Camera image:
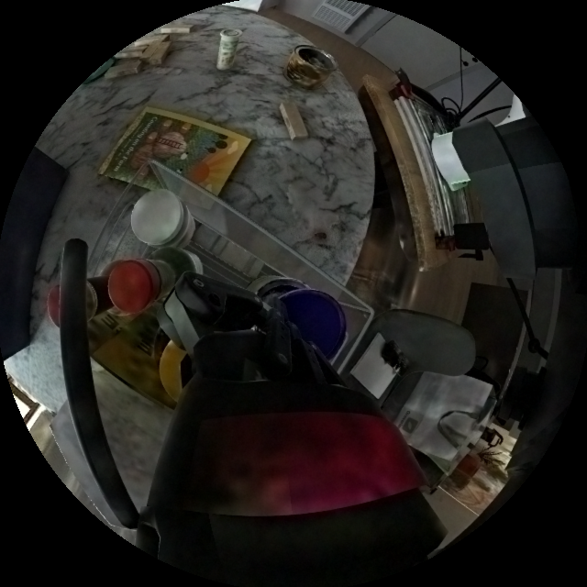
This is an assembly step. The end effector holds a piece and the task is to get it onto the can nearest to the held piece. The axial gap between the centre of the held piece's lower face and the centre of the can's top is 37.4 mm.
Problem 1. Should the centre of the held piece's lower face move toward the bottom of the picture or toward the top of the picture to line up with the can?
up

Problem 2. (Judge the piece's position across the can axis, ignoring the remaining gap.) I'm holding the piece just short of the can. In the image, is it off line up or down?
down

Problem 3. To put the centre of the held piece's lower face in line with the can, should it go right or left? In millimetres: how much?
left, 3.6 mm

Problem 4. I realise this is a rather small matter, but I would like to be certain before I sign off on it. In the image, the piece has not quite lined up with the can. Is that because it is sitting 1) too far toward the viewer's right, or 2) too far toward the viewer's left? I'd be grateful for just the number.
1

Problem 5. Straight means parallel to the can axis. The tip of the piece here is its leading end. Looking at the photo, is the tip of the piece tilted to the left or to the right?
To the right.

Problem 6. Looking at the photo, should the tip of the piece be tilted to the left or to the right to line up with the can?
To the left.

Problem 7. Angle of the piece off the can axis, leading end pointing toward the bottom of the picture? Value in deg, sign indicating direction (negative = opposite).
-6

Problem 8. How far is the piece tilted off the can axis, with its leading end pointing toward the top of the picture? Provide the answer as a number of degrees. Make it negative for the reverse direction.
6

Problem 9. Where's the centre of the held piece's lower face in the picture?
(302, 331)

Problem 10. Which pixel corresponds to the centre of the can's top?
(285, 316)

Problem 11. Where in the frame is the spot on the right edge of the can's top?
(320, 312)

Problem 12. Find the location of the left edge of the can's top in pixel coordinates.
(246, 320)

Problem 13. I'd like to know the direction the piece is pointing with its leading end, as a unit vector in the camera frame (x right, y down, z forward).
[-0.24, -0.25, 0.94]

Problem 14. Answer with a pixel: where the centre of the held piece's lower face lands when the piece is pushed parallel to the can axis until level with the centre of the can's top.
(288, 321)

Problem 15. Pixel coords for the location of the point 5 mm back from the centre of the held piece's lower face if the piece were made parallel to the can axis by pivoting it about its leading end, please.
(304, 333)
